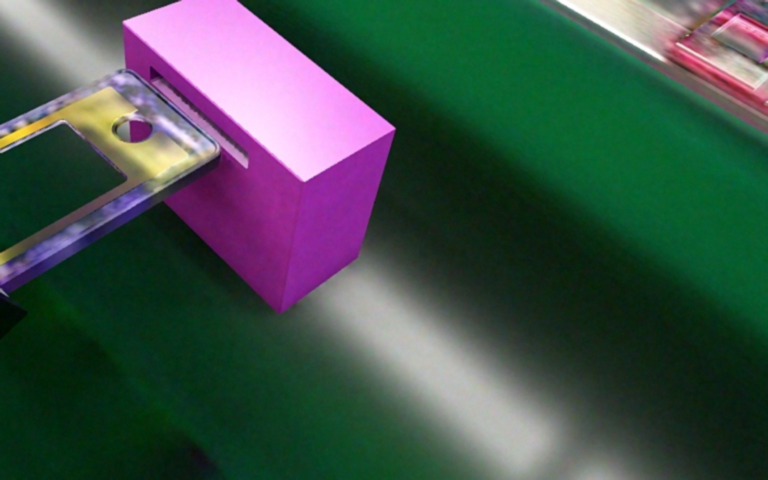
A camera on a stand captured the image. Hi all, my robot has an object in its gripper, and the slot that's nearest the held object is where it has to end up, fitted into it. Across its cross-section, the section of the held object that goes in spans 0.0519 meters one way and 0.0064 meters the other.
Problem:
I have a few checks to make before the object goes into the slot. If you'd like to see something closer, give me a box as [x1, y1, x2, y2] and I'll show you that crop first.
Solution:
[0, 0, 400, 400]
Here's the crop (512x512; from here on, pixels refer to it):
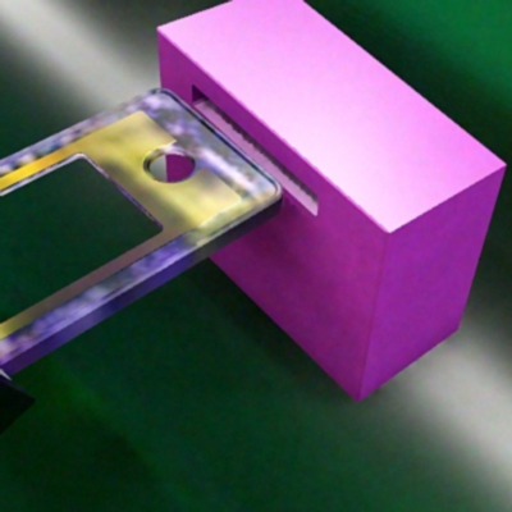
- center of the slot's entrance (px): (252, 148)
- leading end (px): (226, 143)
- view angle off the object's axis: 65°
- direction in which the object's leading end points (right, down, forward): [0.66, -0.53, 0.54]
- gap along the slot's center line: 5.6 mm
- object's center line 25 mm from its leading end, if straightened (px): (143, 180)
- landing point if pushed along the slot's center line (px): (243, 135)

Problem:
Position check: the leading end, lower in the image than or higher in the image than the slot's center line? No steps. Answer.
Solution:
higher

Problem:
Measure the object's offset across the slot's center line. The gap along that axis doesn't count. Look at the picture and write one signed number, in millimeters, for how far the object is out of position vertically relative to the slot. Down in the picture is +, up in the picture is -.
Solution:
-4.2 mm

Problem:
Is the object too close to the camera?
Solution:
No.

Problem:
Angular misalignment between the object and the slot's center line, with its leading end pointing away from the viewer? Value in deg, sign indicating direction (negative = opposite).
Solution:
-1

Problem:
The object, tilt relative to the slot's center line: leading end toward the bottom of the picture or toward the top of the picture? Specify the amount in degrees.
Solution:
3° up

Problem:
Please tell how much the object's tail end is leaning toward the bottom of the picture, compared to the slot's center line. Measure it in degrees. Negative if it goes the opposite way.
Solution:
3

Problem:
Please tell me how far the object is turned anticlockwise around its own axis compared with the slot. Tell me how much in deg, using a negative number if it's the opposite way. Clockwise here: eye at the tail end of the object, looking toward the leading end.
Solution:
0
